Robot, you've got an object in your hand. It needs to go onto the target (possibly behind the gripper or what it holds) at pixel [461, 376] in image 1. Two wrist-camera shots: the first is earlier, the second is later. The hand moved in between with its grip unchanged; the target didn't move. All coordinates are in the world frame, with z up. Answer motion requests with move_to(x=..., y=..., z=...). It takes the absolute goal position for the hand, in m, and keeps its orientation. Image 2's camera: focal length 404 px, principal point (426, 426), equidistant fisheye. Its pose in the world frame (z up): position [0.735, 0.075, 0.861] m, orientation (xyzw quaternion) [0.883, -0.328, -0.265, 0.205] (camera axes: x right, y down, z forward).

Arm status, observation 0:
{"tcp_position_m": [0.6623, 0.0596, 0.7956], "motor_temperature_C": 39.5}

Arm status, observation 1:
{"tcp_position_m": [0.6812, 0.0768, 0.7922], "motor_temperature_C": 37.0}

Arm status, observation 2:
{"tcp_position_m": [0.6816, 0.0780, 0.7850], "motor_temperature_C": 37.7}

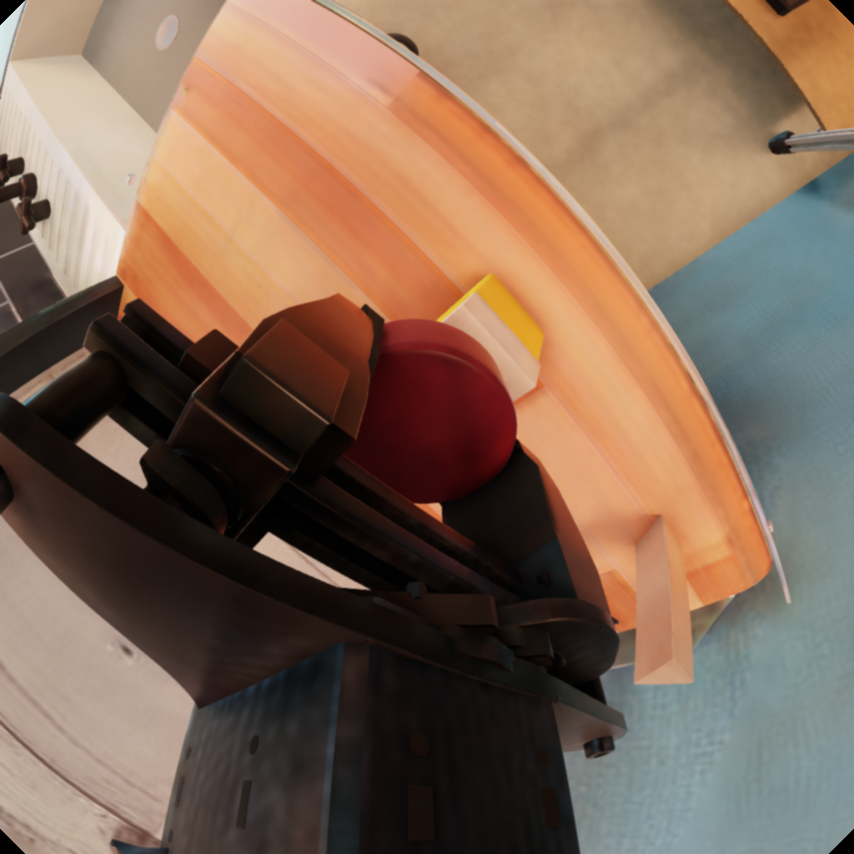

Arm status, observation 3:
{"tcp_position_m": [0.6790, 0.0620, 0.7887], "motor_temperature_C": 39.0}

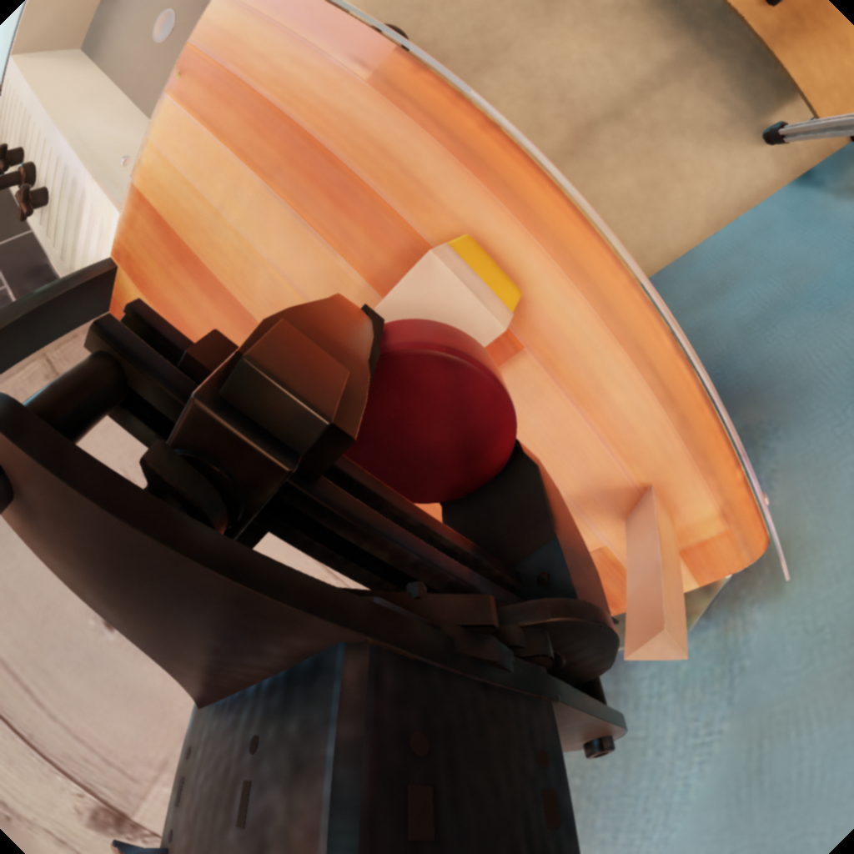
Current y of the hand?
0.0620
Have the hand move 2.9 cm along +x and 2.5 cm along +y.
move_to(x=0.7080, y=0.0870, z=0.7887)
